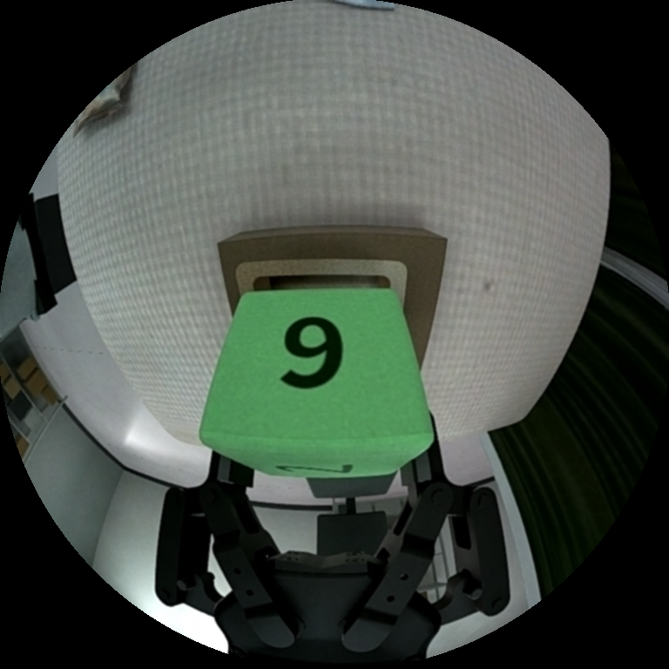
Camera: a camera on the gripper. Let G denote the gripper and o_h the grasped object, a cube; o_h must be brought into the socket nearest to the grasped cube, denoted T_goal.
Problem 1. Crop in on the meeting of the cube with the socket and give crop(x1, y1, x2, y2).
crop(170, 110, 560, 500)
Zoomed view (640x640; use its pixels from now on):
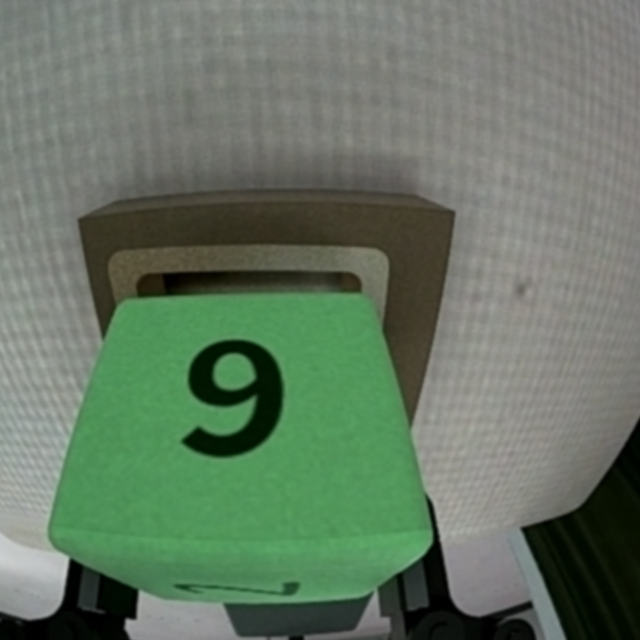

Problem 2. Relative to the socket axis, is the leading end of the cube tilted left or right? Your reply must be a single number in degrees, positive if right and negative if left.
-1

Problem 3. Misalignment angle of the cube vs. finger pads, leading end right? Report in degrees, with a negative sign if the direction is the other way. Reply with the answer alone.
0

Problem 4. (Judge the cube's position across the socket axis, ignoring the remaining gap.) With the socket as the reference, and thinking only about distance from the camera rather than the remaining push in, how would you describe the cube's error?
Closer to the camera than the target

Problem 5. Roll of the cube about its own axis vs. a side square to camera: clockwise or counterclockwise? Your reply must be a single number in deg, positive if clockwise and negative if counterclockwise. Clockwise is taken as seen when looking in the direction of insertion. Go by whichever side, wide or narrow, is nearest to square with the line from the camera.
-5

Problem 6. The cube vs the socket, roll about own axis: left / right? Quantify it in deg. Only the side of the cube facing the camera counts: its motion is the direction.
1° left

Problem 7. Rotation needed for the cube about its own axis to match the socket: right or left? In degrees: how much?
1° right

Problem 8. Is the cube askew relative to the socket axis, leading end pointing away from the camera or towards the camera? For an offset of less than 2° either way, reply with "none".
towards

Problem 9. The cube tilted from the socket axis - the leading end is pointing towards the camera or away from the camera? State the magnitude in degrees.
16° towards

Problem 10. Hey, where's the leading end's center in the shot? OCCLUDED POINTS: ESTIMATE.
x=252, y=371

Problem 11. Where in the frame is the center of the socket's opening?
x=253, y=365

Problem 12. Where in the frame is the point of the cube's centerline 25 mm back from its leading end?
x=250, y=435

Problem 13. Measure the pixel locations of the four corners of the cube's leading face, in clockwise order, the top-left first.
x=119, y=297, x=374, y=286, x=345, y=423, x=172, y=427

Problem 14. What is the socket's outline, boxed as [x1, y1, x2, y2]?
[134, 268, 366, 439]

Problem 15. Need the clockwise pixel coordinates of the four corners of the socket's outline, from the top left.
x=134, y=274, x=366, y=268, x=346, y=436, x=168, y=439

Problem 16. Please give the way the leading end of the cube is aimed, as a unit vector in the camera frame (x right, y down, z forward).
[-0.02, -0.76, 0.65]

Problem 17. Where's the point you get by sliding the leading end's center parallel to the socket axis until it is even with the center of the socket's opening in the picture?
x=252, y=353

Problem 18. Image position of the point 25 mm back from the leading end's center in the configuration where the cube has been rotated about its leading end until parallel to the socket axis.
x=250, y=420
